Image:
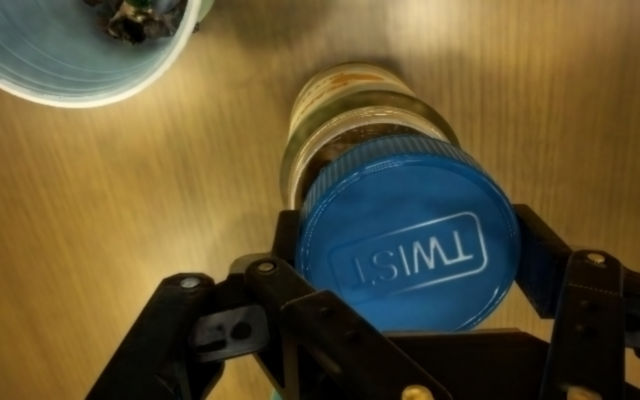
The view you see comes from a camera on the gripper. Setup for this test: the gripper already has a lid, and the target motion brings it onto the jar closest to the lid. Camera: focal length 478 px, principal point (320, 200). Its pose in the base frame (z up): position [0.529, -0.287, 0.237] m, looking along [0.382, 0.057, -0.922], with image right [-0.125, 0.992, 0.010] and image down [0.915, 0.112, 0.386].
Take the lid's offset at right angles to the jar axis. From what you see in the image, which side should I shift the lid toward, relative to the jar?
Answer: The left
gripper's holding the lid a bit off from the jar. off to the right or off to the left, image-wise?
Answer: to the right
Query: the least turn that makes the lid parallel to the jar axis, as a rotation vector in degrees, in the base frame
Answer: [-1, 0, 0]
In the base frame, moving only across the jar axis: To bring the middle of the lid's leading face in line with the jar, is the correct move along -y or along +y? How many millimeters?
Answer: -y, 8.0 mm
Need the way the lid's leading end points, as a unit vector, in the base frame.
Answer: [0.00, 0.02, -1.00]
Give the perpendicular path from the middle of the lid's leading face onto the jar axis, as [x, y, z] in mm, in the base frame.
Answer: [-7.1, -8.0, 0.0]
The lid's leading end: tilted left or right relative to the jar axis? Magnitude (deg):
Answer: right, 1°
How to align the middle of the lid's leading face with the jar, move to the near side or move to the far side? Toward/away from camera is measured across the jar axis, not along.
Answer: near side
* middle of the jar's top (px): (379, 206)
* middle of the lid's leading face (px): (399, 233)
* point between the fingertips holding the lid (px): (397, 222)
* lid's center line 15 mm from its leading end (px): (406, 254)
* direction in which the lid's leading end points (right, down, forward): [0.01, -0.38, 0.92]
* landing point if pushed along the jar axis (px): (397, 226)
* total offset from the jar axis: 10.7 mm
